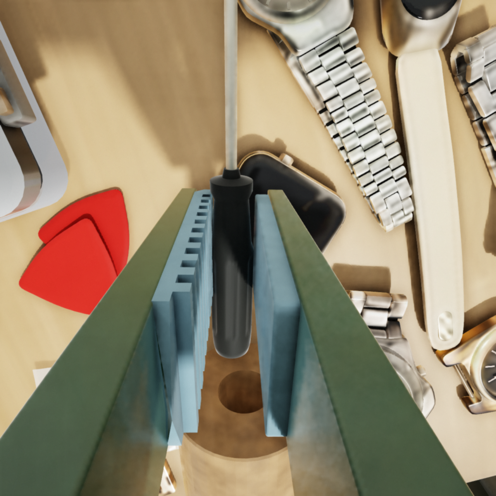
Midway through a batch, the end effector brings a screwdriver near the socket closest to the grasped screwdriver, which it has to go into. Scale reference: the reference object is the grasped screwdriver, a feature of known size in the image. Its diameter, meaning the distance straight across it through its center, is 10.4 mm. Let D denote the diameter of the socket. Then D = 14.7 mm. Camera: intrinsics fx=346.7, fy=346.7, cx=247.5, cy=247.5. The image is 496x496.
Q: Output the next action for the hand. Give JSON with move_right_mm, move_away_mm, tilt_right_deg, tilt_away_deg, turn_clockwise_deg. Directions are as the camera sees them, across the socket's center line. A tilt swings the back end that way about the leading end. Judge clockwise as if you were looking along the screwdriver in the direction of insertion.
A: {"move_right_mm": 3.2, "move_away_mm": -4.9, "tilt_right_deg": -1, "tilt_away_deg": 1, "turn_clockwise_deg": 0}

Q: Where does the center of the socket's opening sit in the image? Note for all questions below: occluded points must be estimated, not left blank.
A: (244, 390)

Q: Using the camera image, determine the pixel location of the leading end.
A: (232, 348)

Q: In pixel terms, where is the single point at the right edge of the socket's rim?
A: (271, 389)

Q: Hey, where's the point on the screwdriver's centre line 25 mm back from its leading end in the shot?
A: (231, 271)

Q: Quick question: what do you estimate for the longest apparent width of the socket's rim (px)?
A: 53

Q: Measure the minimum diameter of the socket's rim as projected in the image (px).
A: 43

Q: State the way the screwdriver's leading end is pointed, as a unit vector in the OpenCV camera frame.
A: [-0.02, 0.89, 0.46]

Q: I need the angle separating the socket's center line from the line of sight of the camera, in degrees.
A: 41

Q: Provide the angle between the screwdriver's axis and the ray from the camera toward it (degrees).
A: 46

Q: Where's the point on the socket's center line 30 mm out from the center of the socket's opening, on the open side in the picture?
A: (243, 300)

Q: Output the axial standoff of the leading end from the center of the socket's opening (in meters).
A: 0.0106

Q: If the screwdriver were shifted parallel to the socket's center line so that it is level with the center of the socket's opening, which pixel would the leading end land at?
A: (232, 377)
